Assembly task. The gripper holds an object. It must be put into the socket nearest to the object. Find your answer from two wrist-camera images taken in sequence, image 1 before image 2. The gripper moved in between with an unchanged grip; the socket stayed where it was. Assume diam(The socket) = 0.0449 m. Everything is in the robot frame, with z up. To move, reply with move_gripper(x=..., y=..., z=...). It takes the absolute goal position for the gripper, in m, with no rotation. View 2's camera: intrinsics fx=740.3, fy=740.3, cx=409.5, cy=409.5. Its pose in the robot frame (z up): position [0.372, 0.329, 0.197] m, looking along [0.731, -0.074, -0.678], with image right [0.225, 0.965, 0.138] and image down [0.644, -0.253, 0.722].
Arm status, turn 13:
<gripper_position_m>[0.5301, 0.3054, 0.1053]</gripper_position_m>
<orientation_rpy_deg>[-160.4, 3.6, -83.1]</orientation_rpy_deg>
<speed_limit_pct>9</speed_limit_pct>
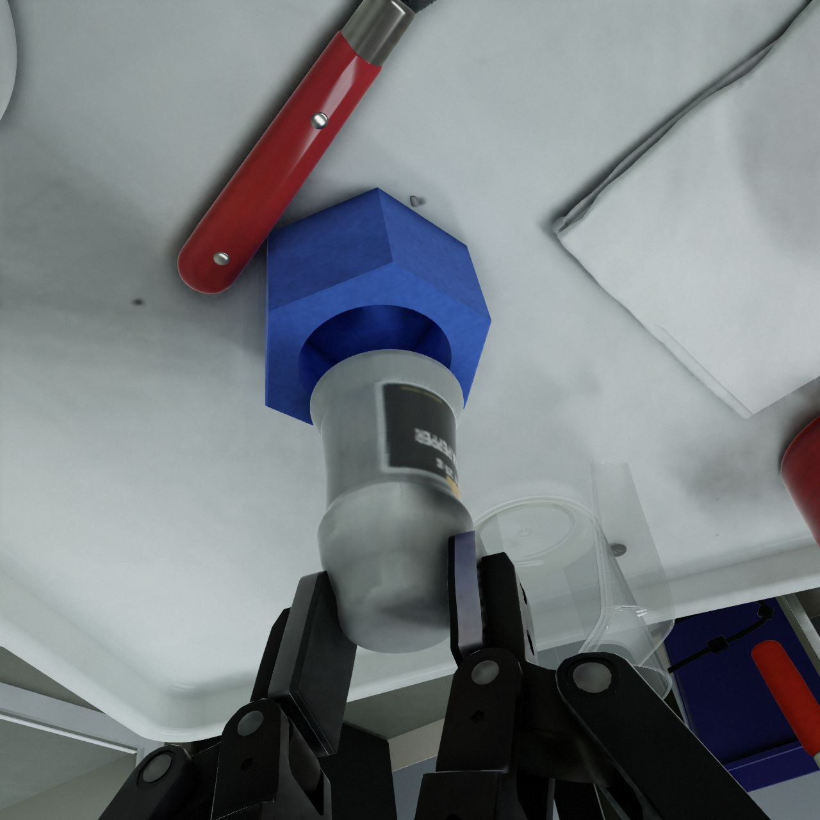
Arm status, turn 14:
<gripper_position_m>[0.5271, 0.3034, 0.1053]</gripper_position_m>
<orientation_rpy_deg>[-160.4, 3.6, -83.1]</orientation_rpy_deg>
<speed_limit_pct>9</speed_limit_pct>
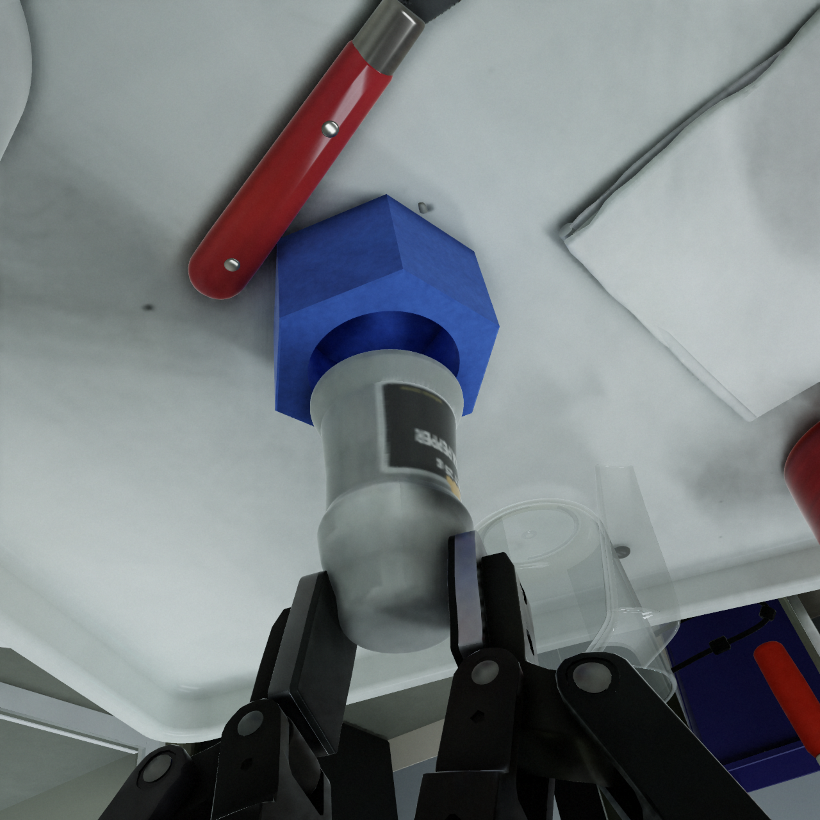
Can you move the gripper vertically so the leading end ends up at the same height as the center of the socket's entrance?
move_gripper(x=0.5271, y=0.3034, z=0.0963)

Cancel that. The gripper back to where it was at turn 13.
move_gripper(x=0.5301, y=0.3054, z=0.1053)

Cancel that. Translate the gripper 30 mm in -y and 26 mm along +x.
move_gripper(x=0.5531, y=0.2734, z=0.1053)
